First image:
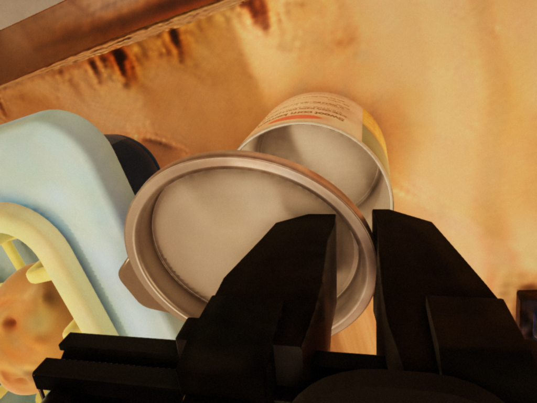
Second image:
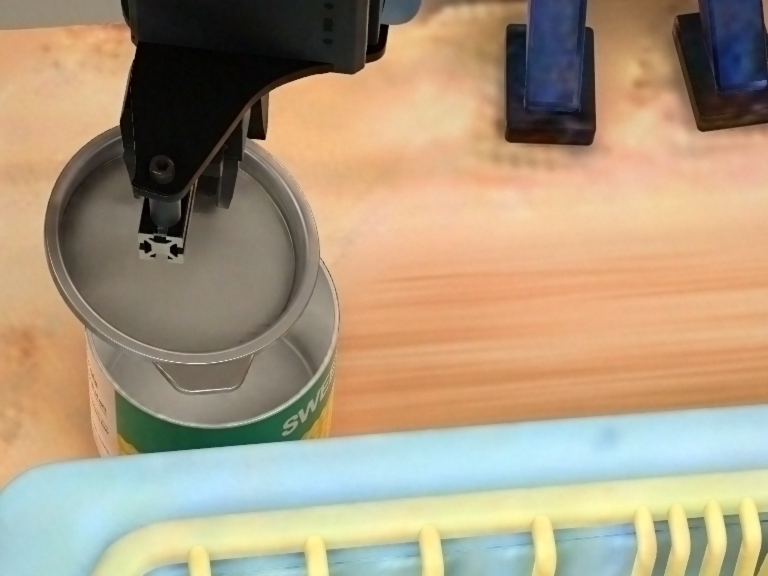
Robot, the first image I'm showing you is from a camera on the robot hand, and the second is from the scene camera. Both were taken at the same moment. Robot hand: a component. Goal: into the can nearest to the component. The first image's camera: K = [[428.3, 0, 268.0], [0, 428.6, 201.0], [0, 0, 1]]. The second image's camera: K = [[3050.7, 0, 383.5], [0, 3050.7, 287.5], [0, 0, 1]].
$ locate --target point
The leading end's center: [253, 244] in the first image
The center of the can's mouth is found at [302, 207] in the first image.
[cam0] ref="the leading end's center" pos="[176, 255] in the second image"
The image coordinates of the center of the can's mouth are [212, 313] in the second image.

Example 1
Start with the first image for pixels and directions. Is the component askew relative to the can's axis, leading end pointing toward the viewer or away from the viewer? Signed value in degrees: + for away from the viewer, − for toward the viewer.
-10.2
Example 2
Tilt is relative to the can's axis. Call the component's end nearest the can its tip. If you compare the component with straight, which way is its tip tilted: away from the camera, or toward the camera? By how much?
Toward the camera, 10.2 degrees
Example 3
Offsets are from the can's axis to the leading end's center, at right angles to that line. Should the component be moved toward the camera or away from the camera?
away from the camera
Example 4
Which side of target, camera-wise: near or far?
Near.
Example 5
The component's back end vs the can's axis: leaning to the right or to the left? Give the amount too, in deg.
Right, 4.8°
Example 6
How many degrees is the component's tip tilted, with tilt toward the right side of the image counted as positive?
-4.8°
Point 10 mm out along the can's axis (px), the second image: [212, 293]
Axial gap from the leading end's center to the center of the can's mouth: 38.7 mm
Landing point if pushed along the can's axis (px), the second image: [177, 336]
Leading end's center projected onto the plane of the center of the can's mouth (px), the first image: [280, 188]
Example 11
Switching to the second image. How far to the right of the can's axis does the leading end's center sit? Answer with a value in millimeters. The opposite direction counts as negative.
-8.2
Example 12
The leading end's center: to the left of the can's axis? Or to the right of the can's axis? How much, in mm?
Left, 8.2 mm
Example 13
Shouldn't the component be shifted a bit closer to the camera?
No
